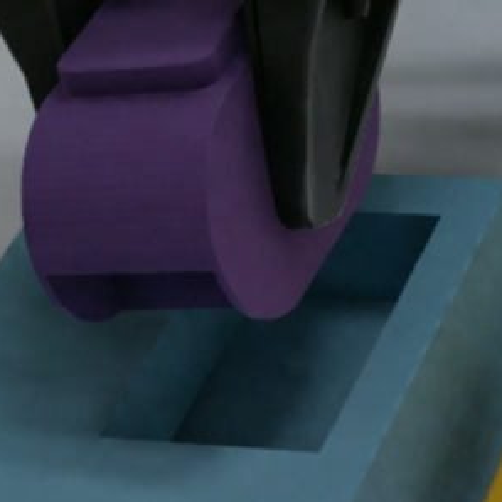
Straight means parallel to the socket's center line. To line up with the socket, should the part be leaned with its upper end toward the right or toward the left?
Its upper end should be leaned toward the right.

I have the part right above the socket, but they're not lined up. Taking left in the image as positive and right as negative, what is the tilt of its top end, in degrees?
8°

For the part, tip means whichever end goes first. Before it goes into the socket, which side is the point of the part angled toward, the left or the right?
It's angled toward the right.

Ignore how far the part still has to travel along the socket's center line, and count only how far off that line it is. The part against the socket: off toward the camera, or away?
away

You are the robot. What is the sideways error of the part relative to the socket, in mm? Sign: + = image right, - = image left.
-3.4 mm

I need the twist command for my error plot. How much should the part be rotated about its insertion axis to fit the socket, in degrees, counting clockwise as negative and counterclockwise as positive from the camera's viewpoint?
4°

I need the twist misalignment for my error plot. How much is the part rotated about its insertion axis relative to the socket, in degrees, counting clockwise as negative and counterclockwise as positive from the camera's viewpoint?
-4°
